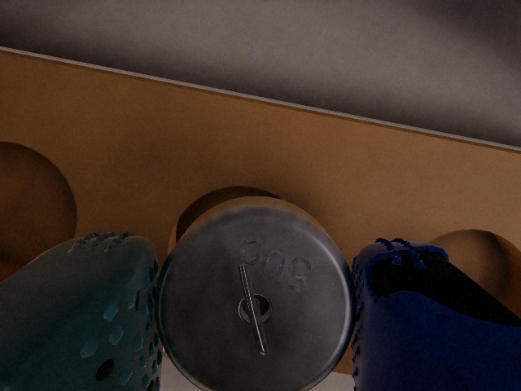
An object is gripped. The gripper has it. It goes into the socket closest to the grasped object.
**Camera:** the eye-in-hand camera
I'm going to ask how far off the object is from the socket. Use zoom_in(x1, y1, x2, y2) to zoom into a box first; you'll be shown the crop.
zoom_in(90, 81, 400, 391)
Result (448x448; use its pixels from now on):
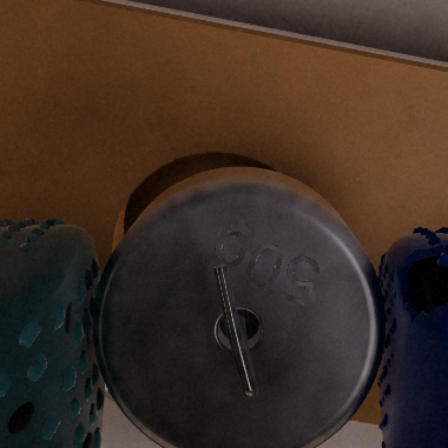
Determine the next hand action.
Tilt the object's tail end 5 degrees away from the viewer, pivoting on its leading end. Shift the object 2.7 mm to the left and 2.9 mm away from the viewer. Then push it straight in.
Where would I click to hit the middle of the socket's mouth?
[215, 253]
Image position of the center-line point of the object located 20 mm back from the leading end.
[238, 349]
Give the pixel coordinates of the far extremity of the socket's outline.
[215, 350]
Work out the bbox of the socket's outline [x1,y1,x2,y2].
[112, 152, 318, 350]
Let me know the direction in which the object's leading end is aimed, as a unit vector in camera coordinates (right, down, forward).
[0.00, -0.10, 1.00]
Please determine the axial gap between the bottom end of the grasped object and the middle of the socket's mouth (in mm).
22.4 mm
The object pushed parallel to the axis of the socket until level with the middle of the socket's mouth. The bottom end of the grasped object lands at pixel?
[237, 231]
